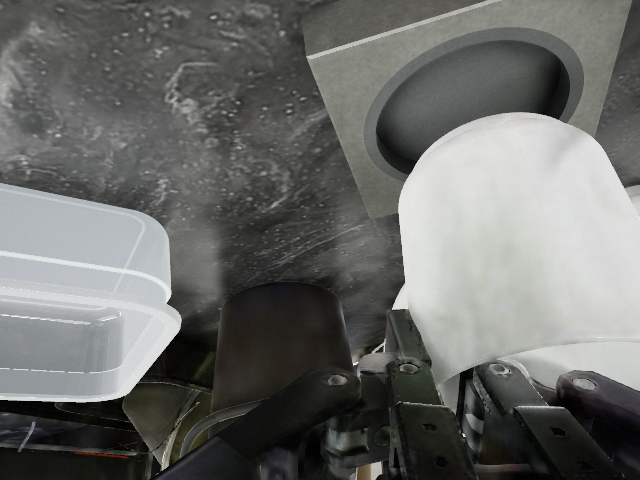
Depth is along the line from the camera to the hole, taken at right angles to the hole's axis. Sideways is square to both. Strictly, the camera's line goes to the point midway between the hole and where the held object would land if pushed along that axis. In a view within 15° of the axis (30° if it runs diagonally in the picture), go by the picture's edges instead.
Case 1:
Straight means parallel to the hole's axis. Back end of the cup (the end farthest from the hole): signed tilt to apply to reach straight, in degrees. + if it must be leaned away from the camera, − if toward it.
9°
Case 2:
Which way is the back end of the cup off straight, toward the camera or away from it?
Toward the camera, by 9°.
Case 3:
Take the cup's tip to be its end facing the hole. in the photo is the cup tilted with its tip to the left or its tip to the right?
right
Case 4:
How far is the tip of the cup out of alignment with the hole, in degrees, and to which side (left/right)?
2 degrees, right
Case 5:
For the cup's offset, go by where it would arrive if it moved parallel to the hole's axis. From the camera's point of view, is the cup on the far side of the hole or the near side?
The far side
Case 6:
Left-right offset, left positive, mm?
-1 mm
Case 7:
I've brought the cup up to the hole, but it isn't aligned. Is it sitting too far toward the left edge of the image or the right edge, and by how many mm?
The right edge, 1 mm
